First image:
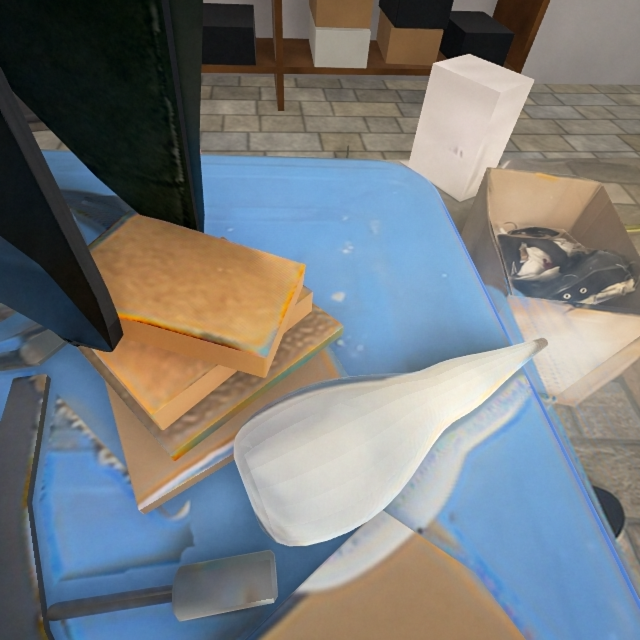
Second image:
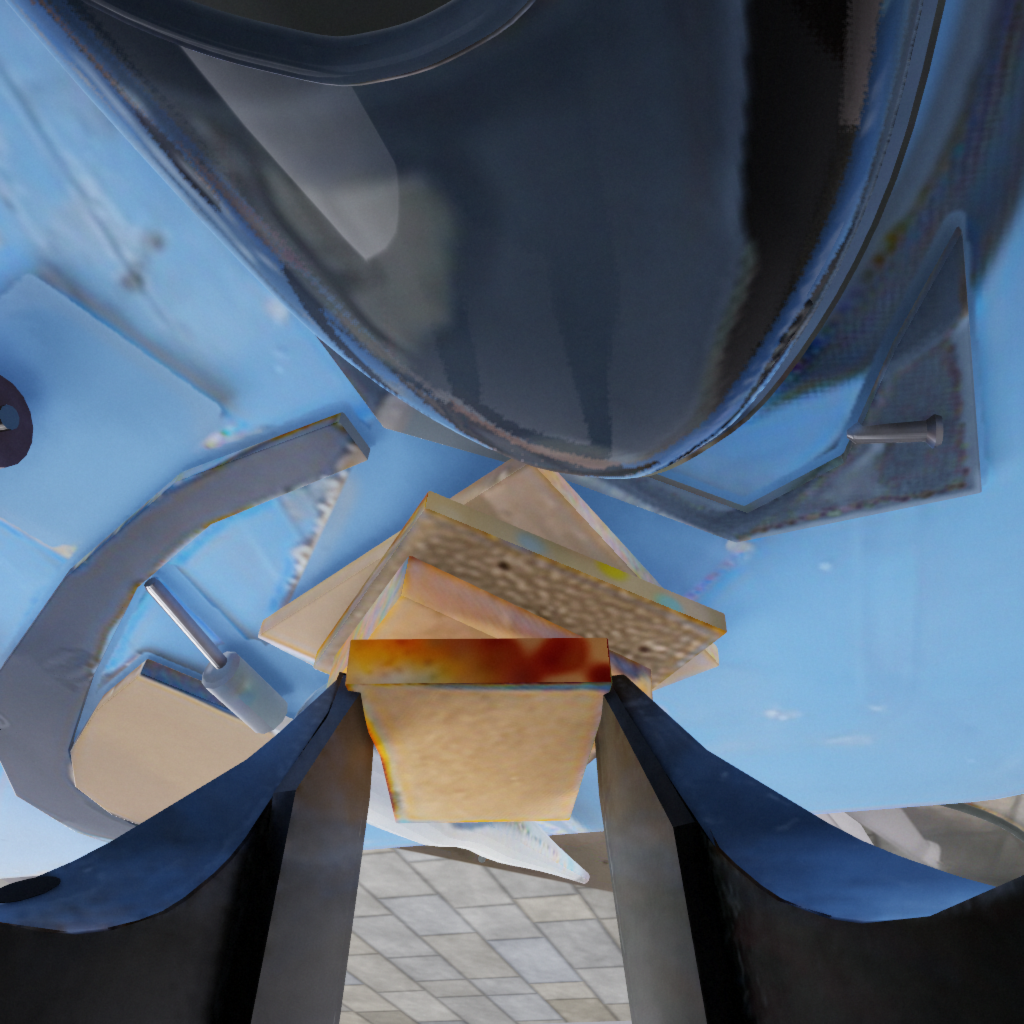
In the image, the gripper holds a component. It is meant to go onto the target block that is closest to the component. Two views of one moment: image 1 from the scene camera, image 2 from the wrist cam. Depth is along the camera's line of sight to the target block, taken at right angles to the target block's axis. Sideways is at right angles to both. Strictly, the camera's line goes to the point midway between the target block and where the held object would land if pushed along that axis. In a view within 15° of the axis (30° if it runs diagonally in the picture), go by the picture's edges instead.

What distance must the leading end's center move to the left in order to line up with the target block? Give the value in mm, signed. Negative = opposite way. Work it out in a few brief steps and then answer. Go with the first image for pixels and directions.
Leading end at x=188, y=298, target block at x=203, y=309
Gap along the axis ≈ 5.7 mm
Pushed straight on, it lands at x=192, y=312
Its miss has a component of 10.5 px to the left
Scale that way ≈ 3.77 px/mm
Offset = 10.5 / 3.77 = 2.8 mm
So: -2.8

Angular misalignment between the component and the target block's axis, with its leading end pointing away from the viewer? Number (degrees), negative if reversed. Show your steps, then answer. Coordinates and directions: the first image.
If it were straight, the component would be seen about 44° from end-on
It's seen about 46° from end-on
Its rear end leans 46 - 44 = 2° away from the viewer, so its leading end points toward the viewer
So: -2

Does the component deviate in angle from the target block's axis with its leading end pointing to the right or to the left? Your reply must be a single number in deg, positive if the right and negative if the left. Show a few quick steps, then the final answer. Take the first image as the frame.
Leading end at x=188, y=298
10 mm back along its center line: x=183, y=269
If it were straight, that would be at x=179, y=271
The difference has a component of 4.7 px to the right
At about 4.29 px/mm, that's 4.7 / 4.29 = 1.1 mm
Its rear end leans asin(1.1 / 10) = 6° that way, so its leading end points to the left
So: -6
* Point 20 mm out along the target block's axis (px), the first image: x=187, y=255
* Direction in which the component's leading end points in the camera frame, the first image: [-0.14, 0.67, 0.73]
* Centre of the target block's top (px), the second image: x=493, y=700
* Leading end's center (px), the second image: x=481, y=721
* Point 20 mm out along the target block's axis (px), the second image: x=483, y=803
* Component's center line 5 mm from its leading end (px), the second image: x=481, y=747
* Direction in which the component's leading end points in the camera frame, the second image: [-0.02, -0.76, 0.65]
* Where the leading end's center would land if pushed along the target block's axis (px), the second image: x=484, y=693
